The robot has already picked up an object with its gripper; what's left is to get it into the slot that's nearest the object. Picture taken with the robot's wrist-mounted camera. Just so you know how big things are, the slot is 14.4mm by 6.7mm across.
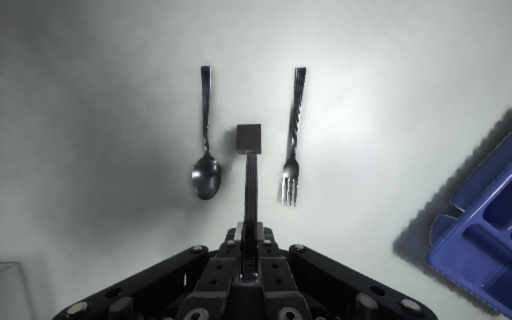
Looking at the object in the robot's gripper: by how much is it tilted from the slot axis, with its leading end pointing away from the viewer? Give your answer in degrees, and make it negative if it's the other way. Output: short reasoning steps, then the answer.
If it were straight, the object would be seen about 69° from end-on
It's seen about 48° from end-on
Its tail end leans 69 - 48 = 21° toward the viewer, so its leading end points away from the viewer
Final answer: 21
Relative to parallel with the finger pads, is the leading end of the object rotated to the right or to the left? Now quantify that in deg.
0°
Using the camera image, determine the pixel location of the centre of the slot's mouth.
[251, 151]
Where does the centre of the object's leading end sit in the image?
[251, 153]
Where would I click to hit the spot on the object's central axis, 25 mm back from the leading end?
[251, 169]
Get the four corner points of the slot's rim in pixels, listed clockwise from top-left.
[245, 150], [257, 150], [257, 152], [245, 152]
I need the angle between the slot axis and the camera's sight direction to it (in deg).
68°
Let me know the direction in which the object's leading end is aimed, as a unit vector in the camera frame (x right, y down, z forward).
[0.00, -0.76, 0.64]
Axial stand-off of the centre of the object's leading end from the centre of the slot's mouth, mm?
2.0 mm
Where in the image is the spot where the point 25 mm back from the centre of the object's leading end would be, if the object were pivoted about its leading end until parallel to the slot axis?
[251, 173]
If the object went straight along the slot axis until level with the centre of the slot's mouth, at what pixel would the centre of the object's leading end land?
[251, 151]
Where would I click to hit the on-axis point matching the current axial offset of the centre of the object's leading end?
[251, 153]
